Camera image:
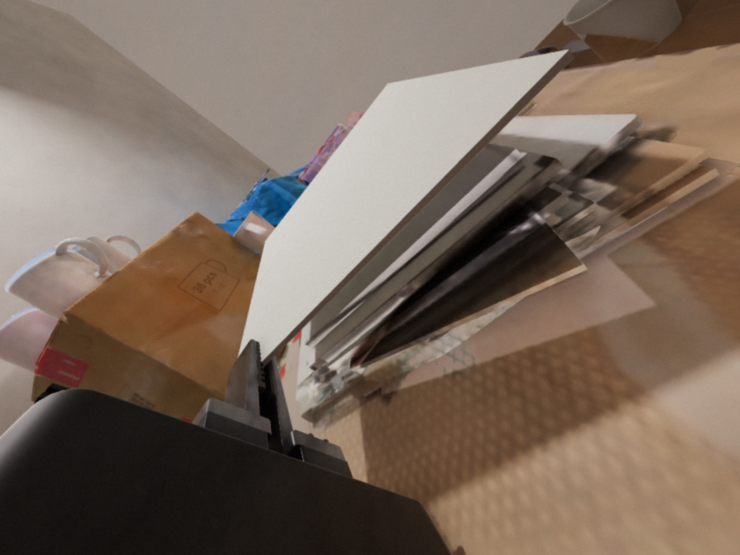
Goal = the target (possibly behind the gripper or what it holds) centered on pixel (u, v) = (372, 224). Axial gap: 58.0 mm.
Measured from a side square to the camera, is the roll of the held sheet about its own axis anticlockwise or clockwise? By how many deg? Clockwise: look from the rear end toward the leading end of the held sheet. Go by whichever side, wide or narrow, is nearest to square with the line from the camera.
clockwise, 13°
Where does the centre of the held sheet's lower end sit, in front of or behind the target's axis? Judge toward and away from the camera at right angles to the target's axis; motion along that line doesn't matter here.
in front
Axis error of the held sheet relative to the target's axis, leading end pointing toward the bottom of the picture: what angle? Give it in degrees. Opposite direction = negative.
-1
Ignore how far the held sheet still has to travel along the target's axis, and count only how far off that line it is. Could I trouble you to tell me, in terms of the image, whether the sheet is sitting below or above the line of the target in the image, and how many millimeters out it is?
Below, 8 mm
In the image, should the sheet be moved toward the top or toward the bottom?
Top
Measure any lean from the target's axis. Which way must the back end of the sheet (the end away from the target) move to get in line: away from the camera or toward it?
Away from the camera
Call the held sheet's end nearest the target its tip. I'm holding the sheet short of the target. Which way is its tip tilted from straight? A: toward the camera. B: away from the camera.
B
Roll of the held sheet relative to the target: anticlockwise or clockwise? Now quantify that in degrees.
anticlockwise, 1°
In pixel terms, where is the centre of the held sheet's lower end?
(330, 204)
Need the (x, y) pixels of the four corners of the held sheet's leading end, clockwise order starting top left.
(390, 86), (575, 57), (234, 397), (267, 242)
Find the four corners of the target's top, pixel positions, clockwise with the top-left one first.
(424, 131), (517, 147), (303, 346), (312, 256)
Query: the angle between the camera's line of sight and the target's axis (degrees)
68°
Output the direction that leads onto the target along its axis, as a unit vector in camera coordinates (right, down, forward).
[0.79, 0.57, 0.24]
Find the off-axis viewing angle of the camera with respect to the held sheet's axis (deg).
72°
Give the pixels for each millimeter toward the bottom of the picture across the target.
1.0
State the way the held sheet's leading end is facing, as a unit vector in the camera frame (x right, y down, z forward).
[0.79, 0.52, 0.33]
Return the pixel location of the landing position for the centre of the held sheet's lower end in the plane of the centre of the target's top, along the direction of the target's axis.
(384, 246)
